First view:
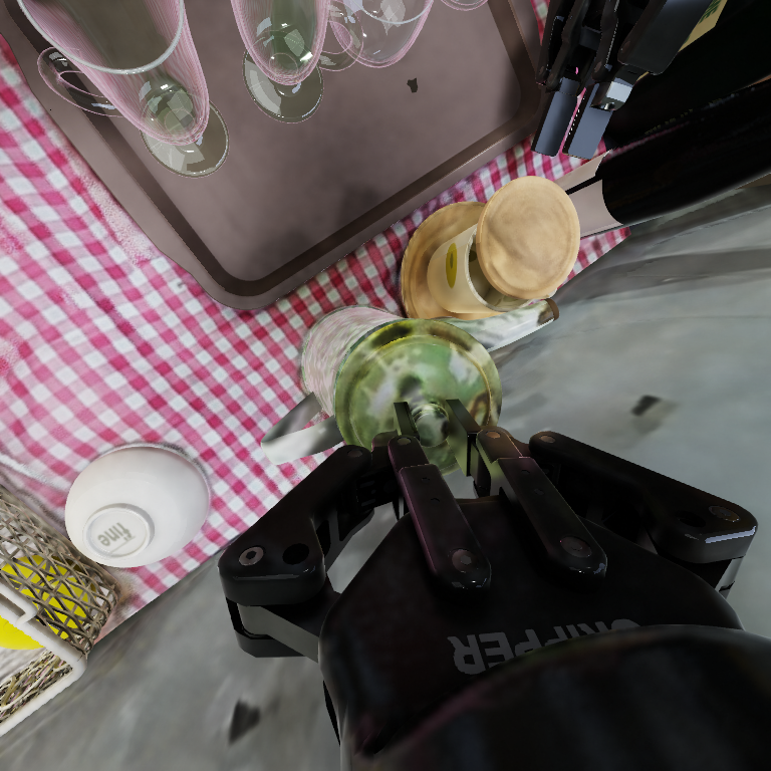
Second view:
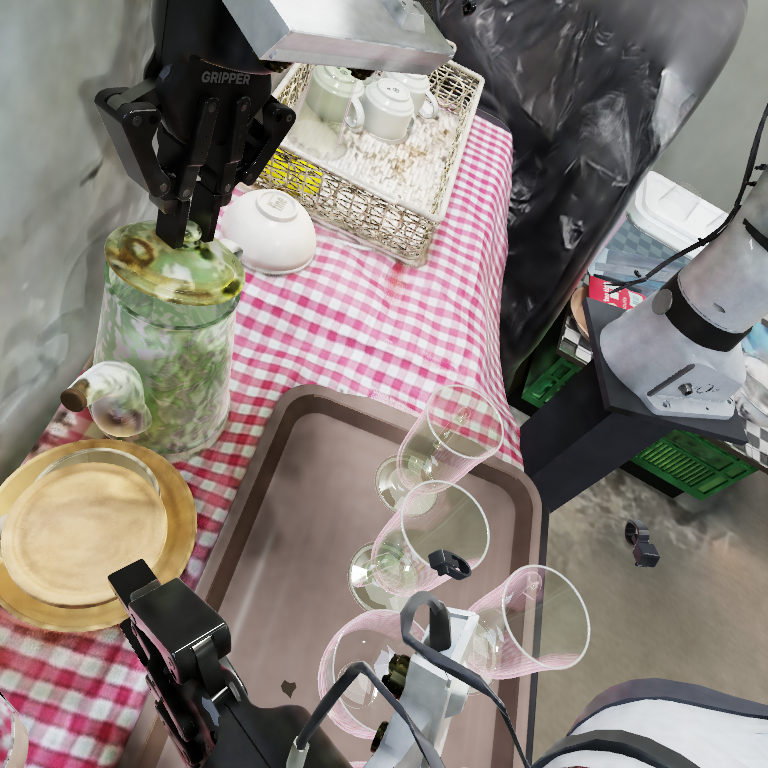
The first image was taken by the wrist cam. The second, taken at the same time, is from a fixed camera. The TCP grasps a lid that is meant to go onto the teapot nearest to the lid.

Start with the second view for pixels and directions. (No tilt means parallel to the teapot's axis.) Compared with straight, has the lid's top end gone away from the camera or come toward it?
Away
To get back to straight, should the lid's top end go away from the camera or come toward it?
Toward
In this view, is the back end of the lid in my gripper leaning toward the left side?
No
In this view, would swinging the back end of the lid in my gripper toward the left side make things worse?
No
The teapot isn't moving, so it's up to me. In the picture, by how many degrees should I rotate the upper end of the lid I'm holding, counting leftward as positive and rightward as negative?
4°
